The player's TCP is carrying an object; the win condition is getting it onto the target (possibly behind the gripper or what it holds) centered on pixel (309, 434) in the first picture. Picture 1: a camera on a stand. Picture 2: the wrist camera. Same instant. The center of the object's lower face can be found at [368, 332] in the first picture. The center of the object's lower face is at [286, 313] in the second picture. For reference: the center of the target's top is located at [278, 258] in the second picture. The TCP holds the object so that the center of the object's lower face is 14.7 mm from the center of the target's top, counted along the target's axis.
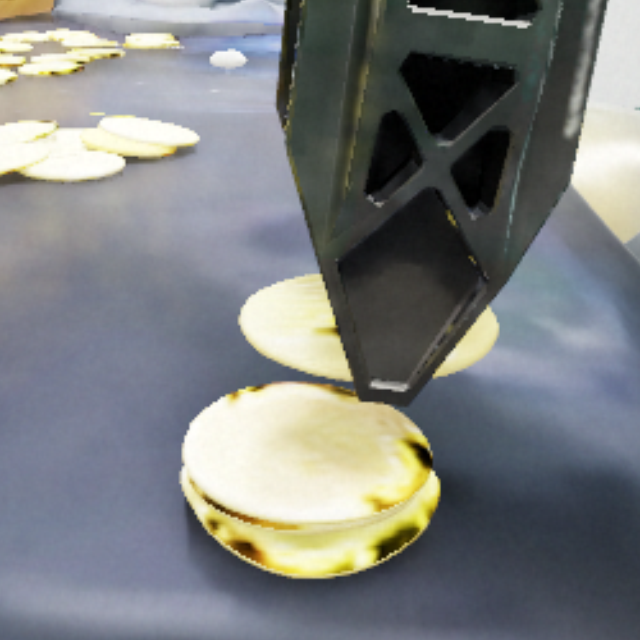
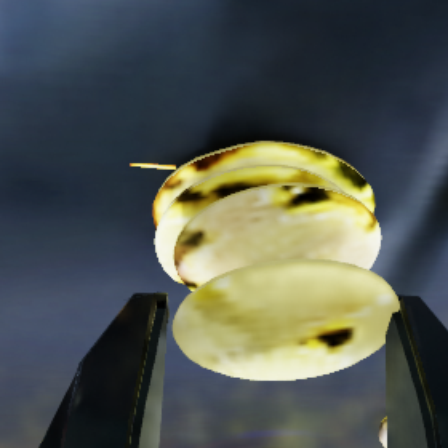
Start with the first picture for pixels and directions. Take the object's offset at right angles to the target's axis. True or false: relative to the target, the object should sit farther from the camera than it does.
False
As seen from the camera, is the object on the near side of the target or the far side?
far
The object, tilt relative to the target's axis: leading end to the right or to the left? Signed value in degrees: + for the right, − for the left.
1
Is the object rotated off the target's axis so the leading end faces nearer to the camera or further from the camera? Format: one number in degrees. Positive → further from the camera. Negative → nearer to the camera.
-1
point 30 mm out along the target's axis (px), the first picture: [314, 220]
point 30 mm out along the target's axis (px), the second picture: [297, 429]
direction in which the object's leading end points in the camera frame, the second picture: [-0.13, -0.85, 0.51]
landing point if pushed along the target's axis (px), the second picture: [277, 232]
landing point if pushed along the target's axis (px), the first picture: [363, 432]
